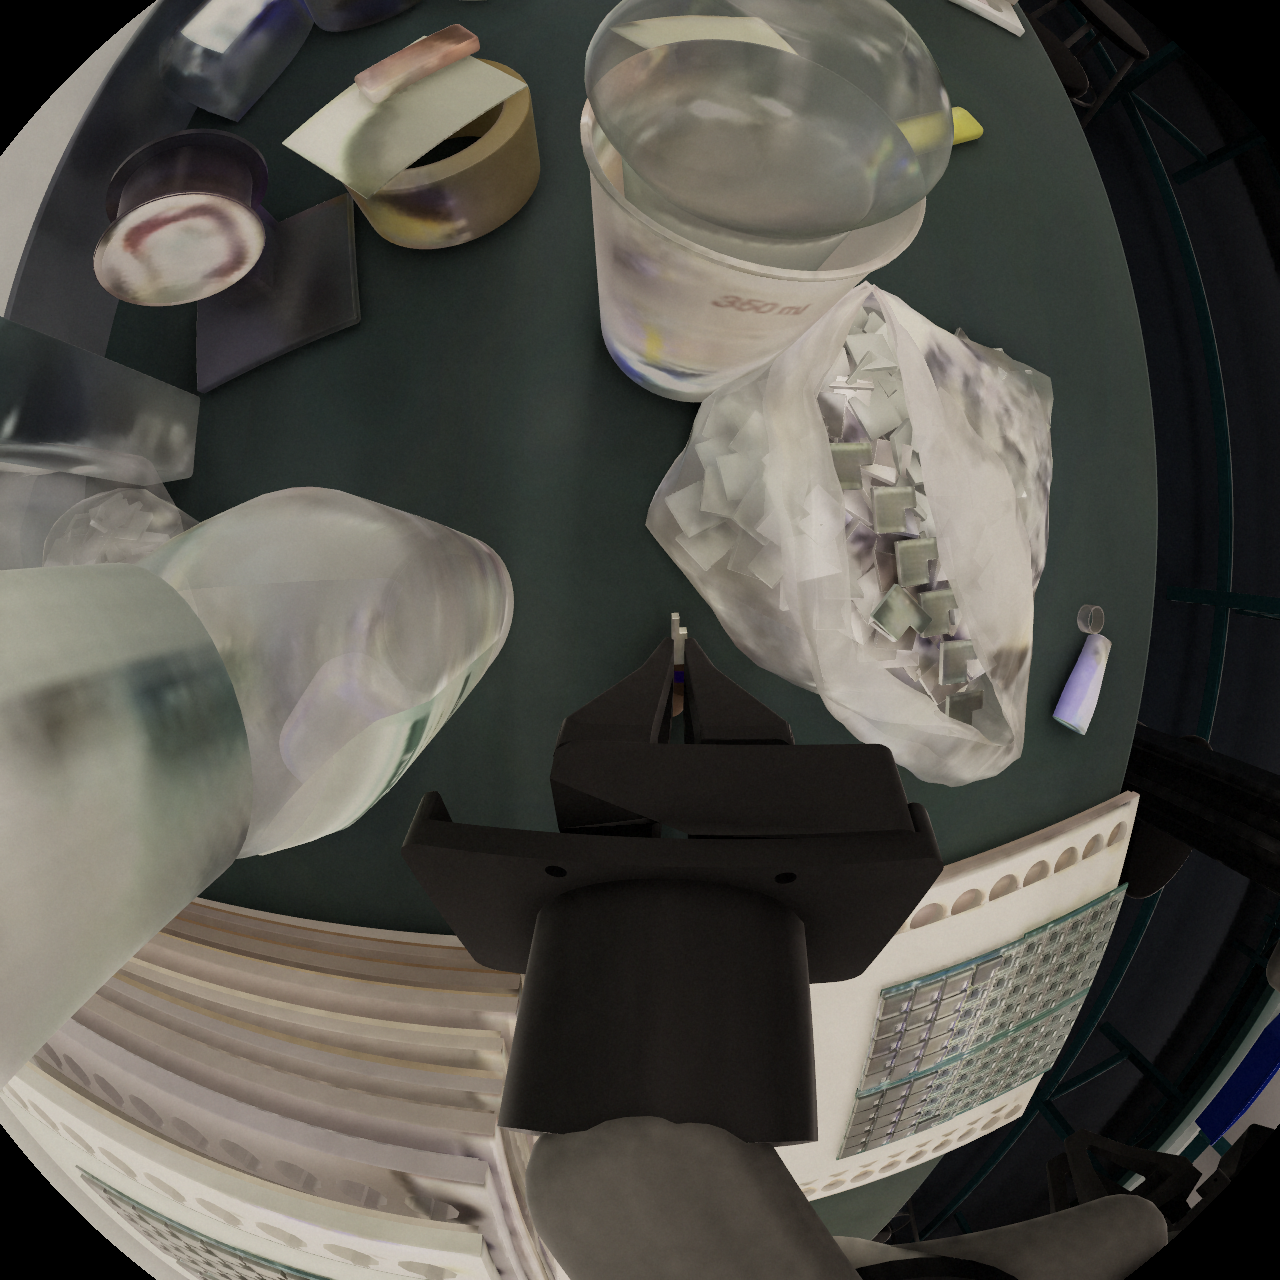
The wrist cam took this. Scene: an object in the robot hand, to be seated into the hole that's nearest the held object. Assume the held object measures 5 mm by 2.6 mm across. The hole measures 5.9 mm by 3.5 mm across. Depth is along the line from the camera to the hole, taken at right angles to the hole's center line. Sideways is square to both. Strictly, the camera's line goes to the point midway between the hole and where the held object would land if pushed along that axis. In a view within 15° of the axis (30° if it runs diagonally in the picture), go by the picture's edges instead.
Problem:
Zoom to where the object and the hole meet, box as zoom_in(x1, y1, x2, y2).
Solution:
zoom_in(610, 580, 720, 690)
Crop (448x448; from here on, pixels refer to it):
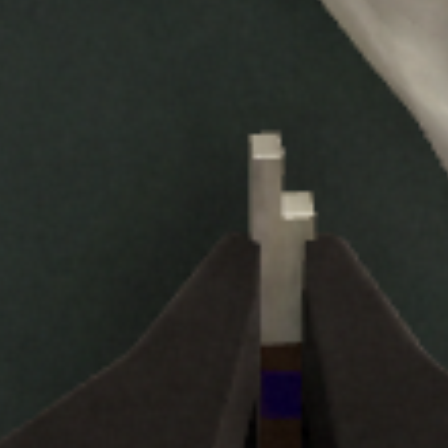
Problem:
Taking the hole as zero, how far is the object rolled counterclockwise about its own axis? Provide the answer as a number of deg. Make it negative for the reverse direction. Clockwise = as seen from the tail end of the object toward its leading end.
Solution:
3
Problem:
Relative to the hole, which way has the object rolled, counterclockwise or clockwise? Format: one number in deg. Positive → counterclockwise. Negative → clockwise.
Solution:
3
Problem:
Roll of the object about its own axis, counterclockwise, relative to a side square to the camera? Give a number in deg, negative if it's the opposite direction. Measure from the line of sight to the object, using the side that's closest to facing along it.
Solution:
6
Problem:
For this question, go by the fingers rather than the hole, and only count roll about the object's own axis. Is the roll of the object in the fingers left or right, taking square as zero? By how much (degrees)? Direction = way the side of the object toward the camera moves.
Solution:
6 deg right
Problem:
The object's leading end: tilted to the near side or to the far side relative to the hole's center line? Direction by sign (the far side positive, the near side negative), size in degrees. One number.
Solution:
-22
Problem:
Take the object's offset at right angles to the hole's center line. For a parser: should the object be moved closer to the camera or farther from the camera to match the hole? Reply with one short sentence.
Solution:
It should be moved closer to the camera.
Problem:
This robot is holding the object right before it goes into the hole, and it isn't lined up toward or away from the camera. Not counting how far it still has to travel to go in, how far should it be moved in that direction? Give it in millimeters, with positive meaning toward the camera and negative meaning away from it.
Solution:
+1.2 mm
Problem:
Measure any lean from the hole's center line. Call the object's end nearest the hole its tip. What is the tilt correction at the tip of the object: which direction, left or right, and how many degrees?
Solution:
Left, 21°
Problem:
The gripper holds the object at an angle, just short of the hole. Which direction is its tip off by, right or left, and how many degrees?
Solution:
Right, 21 degrees
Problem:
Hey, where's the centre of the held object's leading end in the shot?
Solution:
(281, 335)
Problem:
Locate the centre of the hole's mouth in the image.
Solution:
(300, 395)
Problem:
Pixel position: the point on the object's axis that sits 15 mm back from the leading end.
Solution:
(282, 198)
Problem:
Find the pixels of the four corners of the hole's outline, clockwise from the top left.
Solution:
(266, 374), (333, 377), (333, 416), (266, 412)
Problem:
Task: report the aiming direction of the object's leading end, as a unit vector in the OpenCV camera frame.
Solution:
[0.04, 0.75, 0.66]
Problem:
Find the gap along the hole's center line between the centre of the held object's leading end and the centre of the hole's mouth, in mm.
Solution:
7.2
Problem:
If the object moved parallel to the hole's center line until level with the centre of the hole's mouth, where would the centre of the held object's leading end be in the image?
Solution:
(267, 360)
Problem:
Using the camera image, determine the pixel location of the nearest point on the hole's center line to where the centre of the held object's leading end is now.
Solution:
(315, 371)
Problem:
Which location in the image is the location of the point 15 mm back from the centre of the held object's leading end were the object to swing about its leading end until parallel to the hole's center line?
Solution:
(313, 276)
